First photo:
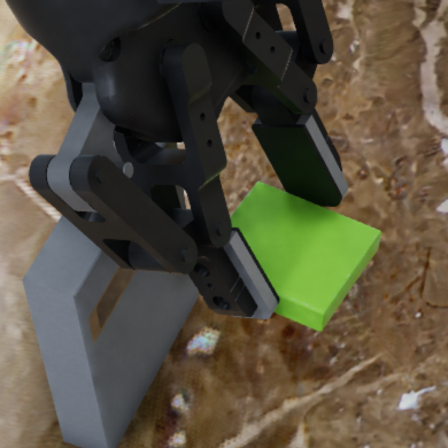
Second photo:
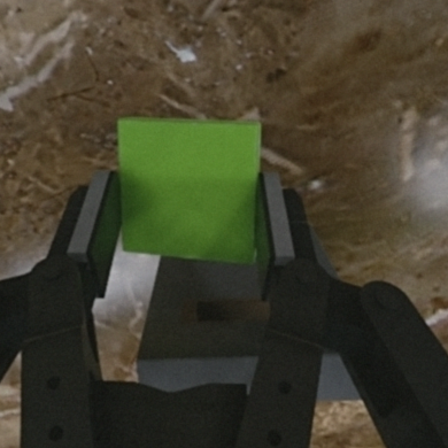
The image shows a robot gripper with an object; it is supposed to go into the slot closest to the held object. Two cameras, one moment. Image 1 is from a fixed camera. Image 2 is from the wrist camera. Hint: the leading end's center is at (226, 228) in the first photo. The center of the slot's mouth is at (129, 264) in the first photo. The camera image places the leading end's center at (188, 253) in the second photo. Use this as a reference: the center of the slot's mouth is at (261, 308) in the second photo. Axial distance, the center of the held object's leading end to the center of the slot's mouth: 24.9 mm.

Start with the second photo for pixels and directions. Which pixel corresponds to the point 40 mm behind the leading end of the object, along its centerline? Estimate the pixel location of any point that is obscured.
(189, 144)
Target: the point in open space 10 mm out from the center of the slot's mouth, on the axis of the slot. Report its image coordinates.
(261, 286)
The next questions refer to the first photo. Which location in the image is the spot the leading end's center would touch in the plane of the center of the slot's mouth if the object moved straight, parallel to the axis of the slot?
(161, 209)
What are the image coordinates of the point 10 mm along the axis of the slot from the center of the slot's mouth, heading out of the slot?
(155, 271)
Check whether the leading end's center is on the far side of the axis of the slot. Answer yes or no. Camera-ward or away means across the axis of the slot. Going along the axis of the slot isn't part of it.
Yes
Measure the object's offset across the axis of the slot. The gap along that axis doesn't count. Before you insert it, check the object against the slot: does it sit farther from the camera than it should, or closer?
Farther
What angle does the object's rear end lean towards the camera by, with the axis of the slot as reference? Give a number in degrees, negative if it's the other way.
-3
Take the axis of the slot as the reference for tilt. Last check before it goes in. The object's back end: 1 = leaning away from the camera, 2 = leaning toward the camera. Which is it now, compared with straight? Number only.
1
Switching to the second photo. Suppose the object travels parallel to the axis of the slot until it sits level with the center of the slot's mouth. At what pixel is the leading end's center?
(193, 310)
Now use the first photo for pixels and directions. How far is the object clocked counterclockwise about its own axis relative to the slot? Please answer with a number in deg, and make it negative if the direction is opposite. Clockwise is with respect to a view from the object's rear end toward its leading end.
-10
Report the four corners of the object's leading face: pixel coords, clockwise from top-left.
(258, 178), (254, 198), (192, 279), (195, 259)
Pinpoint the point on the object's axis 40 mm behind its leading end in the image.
(329, 272)
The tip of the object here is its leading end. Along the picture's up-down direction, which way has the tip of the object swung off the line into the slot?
Upward
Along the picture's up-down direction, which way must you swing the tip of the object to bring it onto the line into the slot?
Downward
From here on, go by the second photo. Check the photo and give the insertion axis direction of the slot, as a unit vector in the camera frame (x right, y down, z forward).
[0.06, 0.94, 0.34]
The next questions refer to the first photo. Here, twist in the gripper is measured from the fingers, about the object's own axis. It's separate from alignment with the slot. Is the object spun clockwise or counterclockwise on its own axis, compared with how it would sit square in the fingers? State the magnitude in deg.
Clockwise, 11°
